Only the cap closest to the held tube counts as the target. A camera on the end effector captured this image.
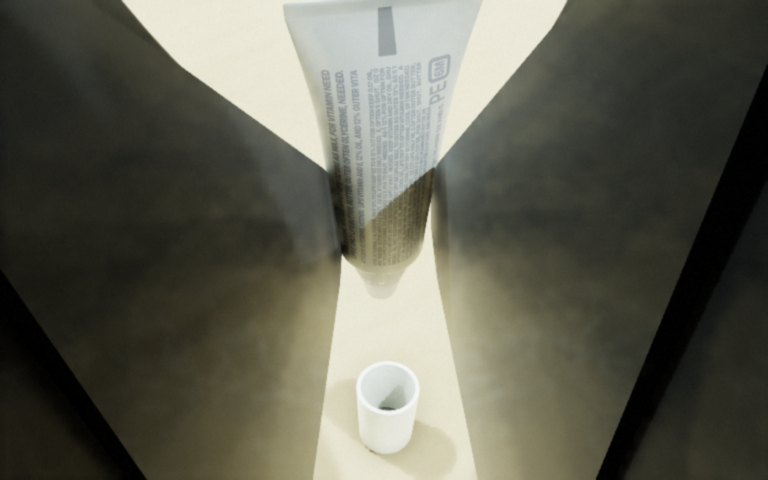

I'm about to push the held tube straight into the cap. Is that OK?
Not yet. Tilt the held tube's rear end 12° further from the camera, pivoting on its leading end. Shift the held tube 3.0 mm to the right and 2.8 mm nearer to the camera. Then guide it straight in.
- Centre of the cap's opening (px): (388, 386)
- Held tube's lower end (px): (380, 286)
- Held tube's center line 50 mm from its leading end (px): (383, 88)
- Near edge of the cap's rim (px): (386, 410)
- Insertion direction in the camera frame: [-0.04, 0.76, 0.65]
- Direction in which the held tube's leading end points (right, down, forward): [-0.01, 0.61, 0.79]
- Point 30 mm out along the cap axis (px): (394, 299)
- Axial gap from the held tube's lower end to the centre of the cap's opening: 30.7 mm
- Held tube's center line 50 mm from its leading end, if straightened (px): (392, 51)
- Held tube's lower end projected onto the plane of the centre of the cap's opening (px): (376, 376)
